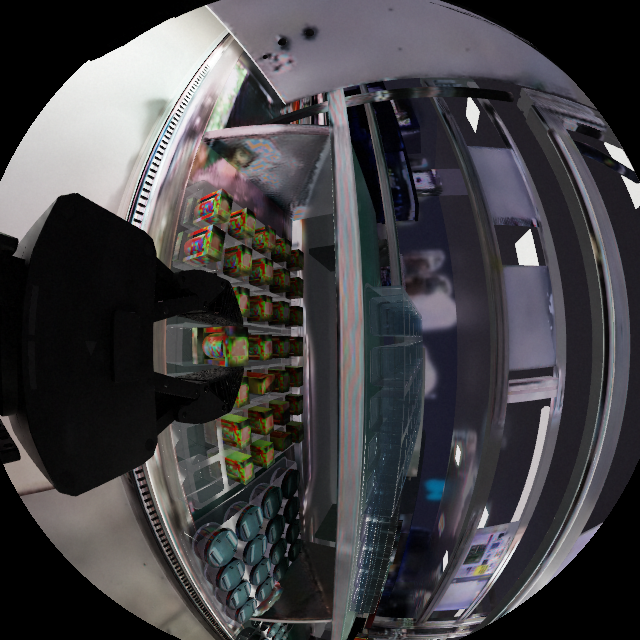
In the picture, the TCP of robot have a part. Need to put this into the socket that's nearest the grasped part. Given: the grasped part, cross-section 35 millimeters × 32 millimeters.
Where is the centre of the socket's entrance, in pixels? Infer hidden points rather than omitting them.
(198, 345)
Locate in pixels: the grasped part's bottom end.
(205, 345)
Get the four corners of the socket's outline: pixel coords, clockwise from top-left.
(183, 321), (213, 325), (213, 365), (182, 367)
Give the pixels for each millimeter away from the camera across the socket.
0.8
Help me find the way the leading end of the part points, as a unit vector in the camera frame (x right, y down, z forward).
[-0.86, 0.06, 0.51]
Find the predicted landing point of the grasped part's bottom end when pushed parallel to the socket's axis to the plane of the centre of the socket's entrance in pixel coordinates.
(202, 345)
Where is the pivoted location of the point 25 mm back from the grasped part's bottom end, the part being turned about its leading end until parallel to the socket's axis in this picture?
(223, 346)
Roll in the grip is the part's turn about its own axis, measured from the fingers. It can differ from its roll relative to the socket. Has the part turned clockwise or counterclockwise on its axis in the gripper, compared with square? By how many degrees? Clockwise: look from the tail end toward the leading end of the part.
0.5 degrees counterclockwise
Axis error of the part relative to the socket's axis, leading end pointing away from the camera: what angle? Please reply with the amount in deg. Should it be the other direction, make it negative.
10.8
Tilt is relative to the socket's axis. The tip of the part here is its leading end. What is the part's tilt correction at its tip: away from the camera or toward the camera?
The tip needs 10.8° toward the camera.
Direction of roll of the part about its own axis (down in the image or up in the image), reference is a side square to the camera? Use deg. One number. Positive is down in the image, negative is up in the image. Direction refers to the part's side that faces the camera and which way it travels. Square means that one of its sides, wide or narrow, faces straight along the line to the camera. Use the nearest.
1.6
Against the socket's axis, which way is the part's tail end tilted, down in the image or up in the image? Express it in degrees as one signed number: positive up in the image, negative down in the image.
0.3
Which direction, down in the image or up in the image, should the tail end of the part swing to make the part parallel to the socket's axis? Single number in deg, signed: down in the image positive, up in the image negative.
0.3
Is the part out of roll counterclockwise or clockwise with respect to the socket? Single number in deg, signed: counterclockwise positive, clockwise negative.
1.6
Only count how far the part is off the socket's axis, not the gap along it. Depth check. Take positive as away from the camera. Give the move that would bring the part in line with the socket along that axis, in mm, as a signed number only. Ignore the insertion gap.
-4.8
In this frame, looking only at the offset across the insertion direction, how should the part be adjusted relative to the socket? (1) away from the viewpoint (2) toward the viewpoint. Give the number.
2
